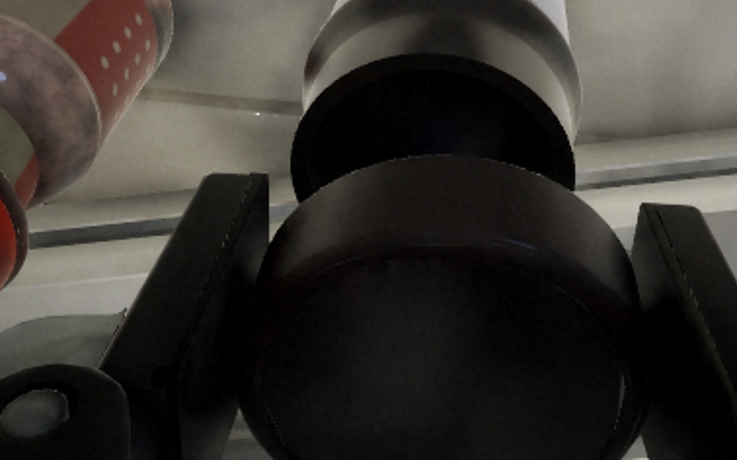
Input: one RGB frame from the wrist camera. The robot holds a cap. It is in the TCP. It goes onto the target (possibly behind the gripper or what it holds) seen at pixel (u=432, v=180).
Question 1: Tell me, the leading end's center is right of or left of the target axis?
right

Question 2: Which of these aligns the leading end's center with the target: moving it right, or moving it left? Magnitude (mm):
3 mm left

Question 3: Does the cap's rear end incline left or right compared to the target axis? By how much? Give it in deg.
1° right

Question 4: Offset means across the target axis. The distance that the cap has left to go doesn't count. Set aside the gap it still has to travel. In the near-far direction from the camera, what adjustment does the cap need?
Move it nearer the camera.

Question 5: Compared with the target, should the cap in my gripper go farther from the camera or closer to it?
It should go closer to the camera.

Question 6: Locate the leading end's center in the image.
(447, 310)

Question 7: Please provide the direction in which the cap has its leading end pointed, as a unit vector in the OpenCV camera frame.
[0.01, -0.54, 0.84]

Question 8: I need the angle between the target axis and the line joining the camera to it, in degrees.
36

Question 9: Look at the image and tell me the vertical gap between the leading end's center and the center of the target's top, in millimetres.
24

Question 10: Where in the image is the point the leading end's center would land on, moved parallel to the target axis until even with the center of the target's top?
(456, 192)

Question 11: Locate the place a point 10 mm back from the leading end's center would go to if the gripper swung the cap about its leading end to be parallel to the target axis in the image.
(443, 374)

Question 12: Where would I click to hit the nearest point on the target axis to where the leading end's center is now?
(419, 297)
